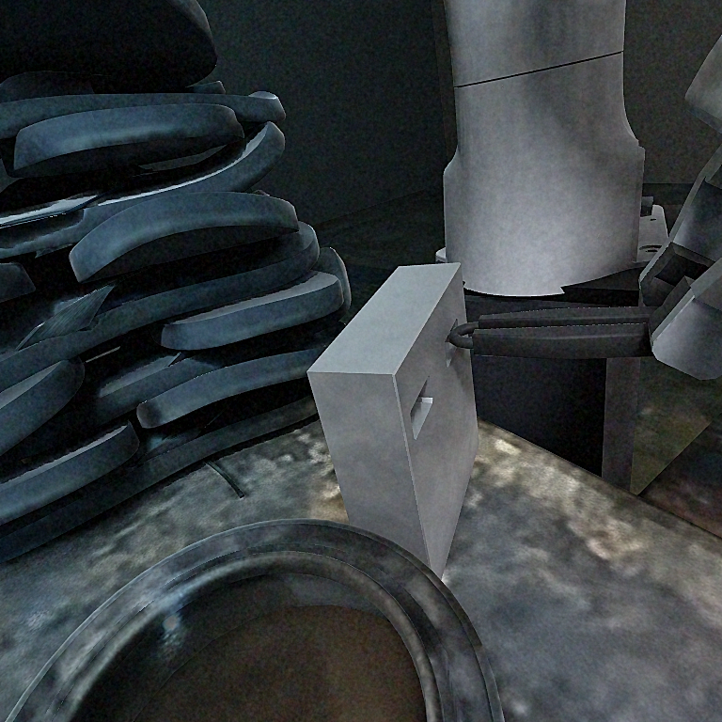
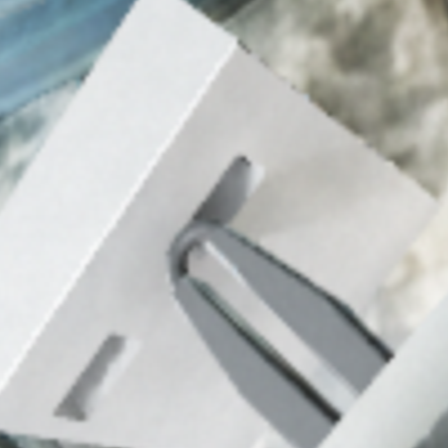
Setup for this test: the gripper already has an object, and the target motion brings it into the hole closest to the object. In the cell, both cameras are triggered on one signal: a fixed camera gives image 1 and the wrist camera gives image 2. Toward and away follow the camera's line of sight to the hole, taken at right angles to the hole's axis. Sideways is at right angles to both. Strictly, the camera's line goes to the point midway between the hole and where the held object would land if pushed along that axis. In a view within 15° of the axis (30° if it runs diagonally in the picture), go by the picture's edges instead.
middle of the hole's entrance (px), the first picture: (452, 342)
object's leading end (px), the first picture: (448, 335)
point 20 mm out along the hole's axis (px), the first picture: (509, 342)
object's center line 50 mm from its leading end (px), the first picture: (610, 331)
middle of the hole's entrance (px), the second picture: (219, 209)
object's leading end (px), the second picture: (177, 235)
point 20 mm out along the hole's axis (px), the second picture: (285, 268)
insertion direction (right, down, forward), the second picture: [-0.58, -0.61, 0.54]
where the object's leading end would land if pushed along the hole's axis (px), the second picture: (174, 232)
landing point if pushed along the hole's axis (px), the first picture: (445, 335)
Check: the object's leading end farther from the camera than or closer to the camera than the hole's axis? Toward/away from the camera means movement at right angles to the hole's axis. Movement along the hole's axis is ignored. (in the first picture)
closer
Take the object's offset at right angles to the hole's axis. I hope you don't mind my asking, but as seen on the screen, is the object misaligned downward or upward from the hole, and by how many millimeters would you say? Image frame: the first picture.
Upward, 2.4 mm
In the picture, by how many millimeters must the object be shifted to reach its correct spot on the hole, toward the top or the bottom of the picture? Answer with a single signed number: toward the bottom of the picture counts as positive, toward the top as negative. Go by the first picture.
+2.4 mm
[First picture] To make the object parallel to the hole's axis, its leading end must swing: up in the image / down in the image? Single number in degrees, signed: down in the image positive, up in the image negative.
-1
